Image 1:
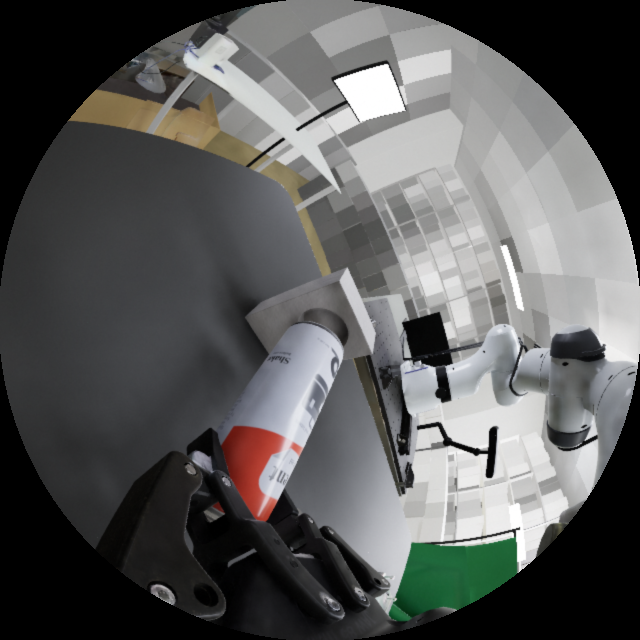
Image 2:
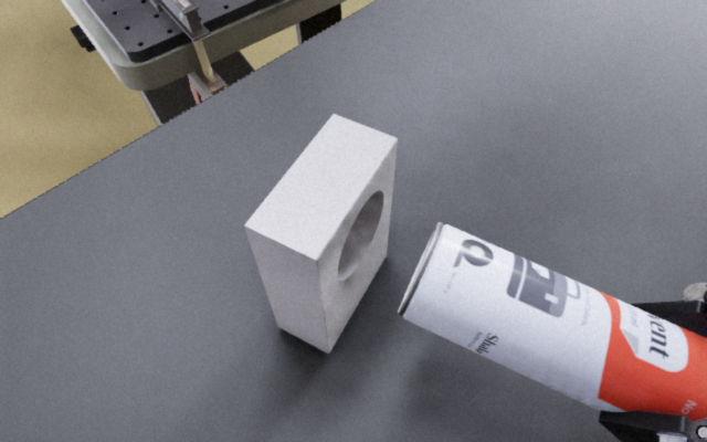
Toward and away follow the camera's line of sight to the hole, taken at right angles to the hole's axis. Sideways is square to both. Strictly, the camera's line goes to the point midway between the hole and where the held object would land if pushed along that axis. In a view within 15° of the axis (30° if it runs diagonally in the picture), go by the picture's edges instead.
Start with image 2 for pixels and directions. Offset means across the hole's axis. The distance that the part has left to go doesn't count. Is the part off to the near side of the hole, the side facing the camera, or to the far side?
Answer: near
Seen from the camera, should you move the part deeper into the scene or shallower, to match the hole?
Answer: Deeper
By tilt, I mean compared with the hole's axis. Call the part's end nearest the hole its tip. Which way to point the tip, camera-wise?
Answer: Away from the camera.
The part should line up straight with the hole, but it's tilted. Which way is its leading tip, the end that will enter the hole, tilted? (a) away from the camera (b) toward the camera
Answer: b
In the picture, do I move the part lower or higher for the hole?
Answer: Move it higher in the picture.
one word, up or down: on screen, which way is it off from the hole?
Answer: down
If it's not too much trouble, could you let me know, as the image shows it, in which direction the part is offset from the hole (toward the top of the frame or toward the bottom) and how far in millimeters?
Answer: Toward the bottom of the frame, 3.1 mm
